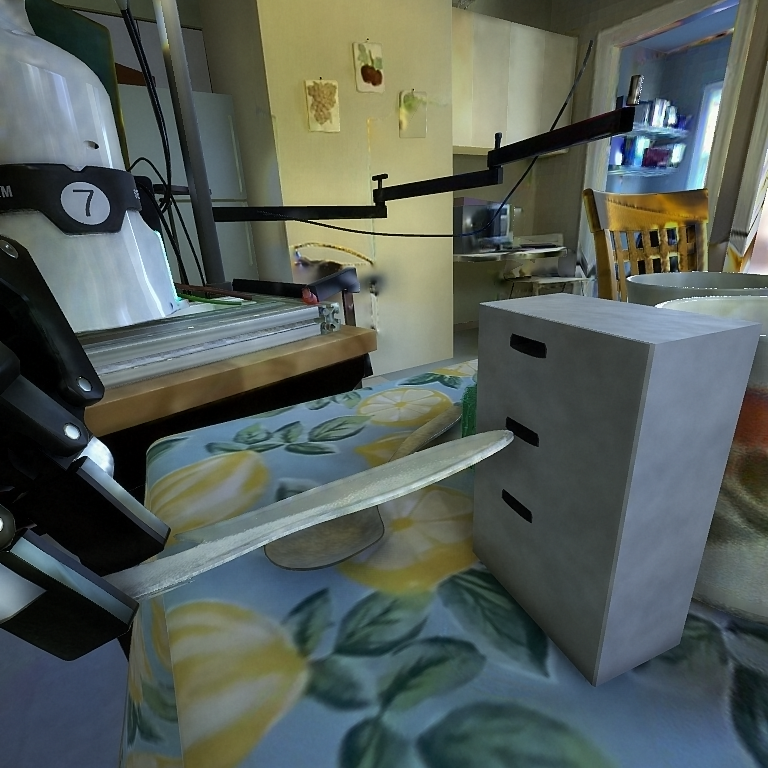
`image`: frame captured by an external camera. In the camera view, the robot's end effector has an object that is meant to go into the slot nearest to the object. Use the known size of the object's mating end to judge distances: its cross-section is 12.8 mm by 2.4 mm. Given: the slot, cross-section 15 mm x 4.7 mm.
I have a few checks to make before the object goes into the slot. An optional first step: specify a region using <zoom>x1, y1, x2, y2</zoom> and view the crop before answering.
<zoom>400, 370, 610, 580</zoom>
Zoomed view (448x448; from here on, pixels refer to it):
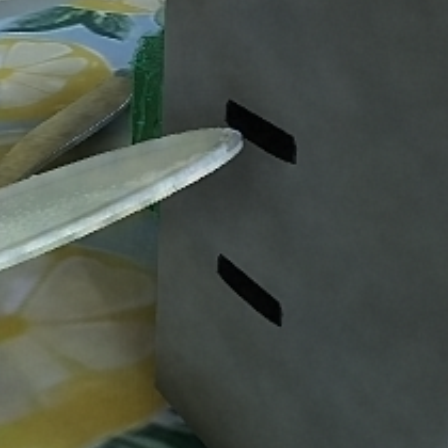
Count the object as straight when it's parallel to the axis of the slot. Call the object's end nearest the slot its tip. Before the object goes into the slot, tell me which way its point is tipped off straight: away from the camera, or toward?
Toward
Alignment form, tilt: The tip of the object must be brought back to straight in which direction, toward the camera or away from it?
The tip must be brought back 17.6° away from the camera.
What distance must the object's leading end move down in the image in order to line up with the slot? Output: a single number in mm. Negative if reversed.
0
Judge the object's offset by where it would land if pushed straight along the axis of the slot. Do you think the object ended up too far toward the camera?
Yes
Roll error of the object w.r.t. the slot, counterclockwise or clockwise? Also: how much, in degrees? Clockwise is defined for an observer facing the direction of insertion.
clockwise, 7.5°
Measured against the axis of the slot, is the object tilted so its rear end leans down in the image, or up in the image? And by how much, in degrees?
down, 6.8°
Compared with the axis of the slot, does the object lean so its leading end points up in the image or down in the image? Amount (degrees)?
up, 6.8°
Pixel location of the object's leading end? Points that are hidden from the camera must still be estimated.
[240, 134]
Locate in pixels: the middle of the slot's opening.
[259, 131]
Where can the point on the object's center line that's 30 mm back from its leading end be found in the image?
[51, 207]
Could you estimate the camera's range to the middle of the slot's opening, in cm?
14.5 cm
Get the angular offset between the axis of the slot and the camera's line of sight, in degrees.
54.4°
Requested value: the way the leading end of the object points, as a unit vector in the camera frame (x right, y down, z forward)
[0.93, -0.35, 0.06]
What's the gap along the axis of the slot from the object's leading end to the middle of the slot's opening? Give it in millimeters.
4 mm
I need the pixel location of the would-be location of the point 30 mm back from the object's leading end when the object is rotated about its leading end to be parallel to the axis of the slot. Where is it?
[59, 180]
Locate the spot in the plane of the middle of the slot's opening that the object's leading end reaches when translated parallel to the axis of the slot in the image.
[264, 128]
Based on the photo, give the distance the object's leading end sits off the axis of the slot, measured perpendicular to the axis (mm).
2 mm
